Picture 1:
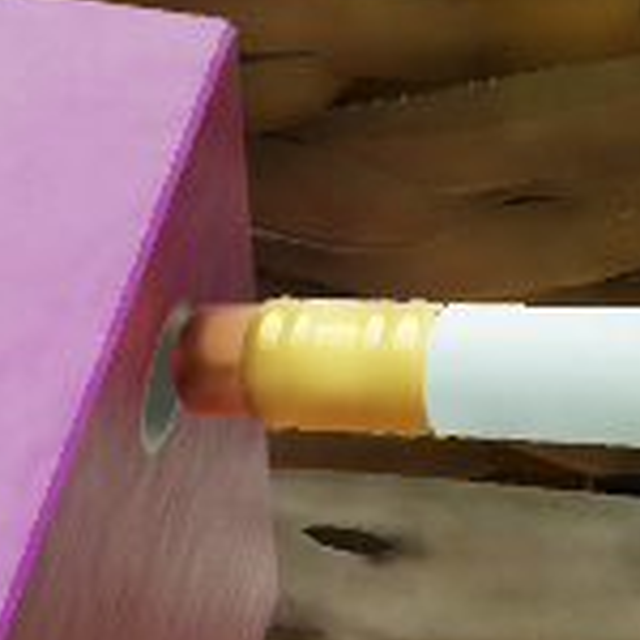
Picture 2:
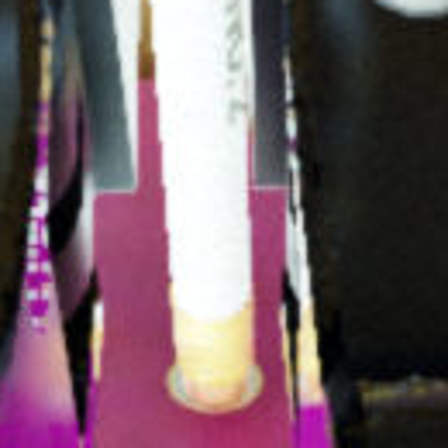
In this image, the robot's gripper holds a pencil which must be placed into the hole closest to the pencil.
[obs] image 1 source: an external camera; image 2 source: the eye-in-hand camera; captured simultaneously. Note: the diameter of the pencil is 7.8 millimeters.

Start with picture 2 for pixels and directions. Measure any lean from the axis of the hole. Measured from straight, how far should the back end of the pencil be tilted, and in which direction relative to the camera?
15°, away from the camera
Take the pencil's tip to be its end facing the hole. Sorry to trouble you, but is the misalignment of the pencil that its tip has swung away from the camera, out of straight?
Yes
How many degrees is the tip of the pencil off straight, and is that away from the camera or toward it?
15°, away from the camera
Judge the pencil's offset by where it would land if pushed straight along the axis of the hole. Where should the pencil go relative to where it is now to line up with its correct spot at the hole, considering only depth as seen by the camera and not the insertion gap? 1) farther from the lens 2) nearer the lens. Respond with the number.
1
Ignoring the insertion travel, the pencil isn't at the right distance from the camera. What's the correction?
Move it farther from the camera.
